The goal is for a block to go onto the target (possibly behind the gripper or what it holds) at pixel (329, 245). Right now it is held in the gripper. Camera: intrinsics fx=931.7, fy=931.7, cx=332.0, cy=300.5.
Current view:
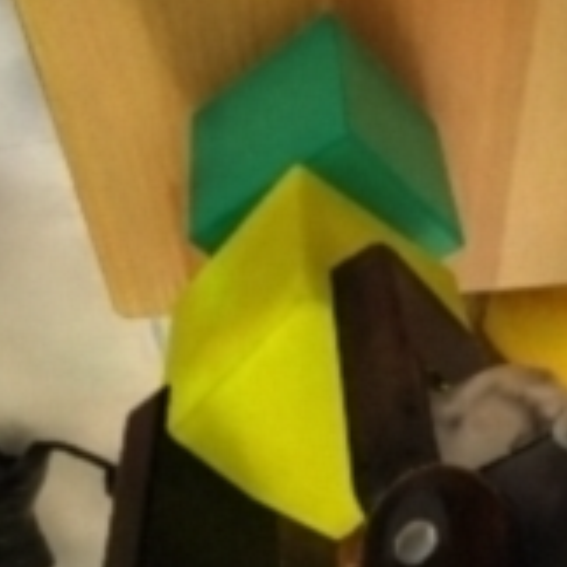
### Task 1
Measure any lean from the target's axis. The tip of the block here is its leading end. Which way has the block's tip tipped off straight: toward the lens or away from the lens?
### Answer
Away from the lens, by 13°.
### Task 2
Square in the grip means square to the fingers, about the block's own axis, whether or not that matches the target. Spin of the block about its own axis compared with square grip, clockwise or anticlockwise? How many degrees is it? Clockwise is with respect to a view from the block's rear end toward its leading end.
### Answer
anticlockwise, 12 degrees
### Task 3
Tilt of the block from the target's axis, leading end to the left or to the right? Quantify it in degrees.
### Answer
0 degrees
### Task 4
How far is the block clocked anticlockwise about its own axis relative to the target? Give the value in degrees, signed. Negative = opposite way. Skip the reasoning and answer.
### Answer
11
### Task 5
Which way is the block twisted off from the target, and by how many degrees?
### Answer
Counterclockwise, 11°
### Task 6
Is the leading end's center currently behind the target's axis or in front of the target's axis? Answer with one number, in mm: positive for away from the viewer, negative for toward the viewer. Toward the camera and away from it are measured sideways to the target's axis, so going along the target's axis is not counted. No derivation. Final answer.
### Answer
3.8
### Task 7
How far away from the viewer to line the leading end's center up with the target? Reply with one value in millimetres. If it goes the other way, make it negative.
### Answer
-3.8
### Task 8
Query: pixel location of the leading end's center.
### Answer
(313, 287)
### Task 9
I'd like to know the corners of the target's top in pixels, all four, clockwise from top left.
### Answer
(184, 242), (346, 131), (468, 248), (315, 336)
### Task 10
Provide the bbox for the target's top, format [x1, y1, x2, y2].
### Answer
[184, 131, 468, 336]
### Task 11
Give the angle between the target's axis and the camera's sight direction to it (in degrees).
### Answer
46 degrees
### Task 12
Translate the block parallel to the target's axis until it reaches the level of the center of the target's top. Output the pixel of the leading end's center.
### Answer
(311, 265)
